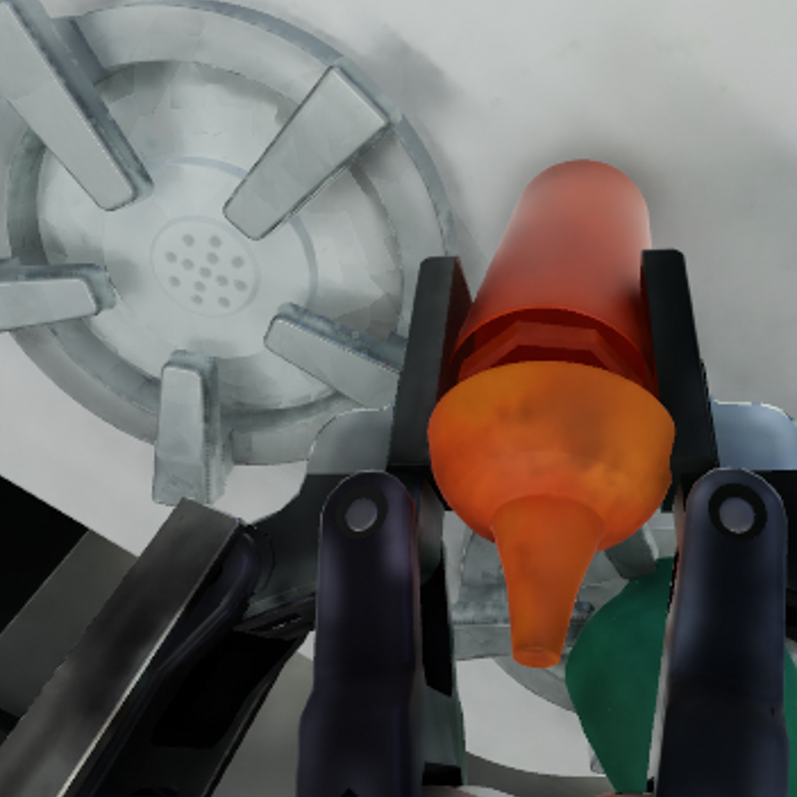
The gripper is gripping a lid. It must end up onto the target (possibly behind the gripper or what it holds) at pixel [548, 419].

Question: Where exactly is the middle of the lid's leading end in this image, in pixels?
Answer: [551, 443]
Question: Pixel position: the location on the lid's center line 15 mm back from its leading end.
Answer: [550, 541]
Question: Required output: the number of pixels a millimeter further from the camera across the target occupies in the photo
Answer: 5.5
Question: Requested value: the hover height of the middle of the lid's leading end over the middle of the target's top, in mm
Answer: 5.4 mm
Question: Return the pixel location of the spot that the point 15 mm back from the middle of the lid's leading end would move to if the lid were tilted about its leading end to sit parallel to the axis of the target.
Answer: [548, 519]
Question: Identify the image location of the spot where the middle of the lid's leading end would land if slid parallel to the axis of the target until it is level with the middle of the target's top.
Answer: [552, 421]
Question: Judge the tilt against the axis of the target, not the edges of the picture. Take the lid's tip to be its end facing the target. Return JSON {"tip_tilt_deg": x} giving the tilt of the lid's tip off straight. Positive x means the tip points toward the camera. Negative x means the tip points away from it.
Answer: {"tip_tilt_deg": 16}
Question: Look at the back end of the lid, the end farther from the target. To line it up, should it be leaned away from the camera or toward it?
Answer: Toward it
